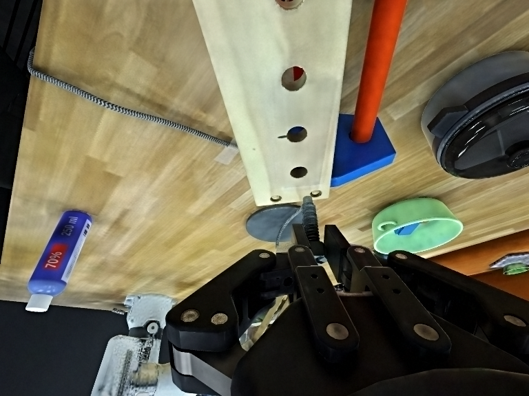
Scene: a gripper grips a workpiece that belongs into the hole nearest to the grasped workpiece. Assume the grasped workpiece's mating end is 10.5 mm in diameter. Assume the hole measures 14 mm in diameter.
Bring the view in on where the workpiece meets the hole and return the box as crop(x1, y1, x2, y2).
crop(250, 140, 350, 240)
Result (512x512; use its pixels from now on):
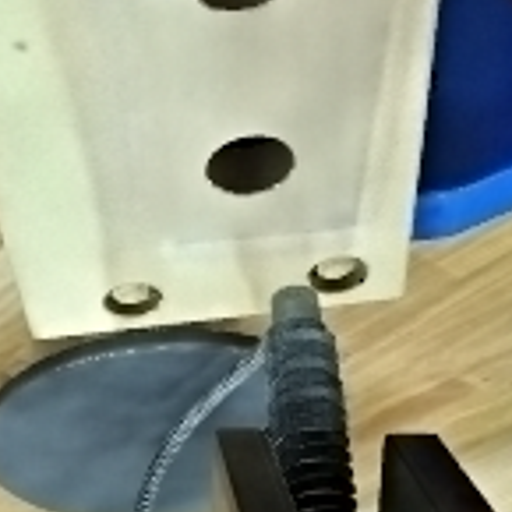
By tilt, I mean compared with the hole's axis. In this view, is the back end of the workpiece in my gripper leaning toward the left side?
Yes
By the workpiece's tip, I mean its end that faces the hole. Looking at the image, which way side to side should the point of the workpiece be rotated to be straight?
Left
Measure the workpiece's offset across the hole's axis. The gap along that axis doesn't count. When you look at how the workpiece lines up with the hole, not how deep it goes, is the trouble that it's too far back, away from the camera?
Yes
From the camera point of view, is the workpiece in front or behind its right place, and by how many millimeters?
Behind, 6.1 mm
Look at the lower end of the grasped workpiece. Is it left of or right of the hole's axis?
Right
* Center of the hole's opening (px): [250, 166]
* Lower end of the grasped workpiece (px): [293, 297]
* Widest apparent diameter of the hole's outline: 89 px
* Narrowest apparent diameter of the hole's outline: 56 px
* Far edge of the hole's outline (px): [255, 194]
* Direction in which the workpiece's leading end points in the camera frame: [0.01, -0.81, 0.58]
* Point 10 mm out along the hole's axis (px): [258, 215]
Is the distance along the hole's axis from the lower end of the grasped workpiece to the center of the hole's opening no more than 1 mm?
No
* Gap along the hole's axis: 22.2 mm
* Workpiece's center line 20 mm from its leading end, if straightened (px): [313, 410]
